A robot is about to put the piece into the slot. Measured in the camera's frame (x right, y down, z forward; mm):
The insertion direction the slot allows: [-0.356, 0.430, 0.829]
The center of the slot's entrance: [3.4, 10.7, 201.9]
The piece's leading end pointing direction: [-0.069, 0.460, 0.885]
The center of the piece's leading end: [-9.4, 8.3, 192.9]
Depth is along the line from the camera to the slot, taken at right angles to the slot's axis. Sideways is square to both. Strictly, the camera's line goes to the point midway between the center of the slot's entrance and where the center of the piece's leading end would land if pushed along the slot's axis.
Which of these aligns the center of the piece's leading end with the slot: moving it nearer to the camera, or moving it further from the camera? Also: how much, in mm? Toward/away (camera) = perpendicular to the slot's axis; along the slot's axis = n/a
10.7 mm further
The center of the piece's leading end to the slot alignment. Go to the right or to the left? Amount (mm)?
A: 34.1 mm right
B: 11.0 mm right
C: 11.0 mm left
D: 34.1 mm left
B
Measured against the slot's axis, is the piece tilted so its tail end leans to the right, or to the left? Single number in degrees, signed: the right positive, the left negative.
-14
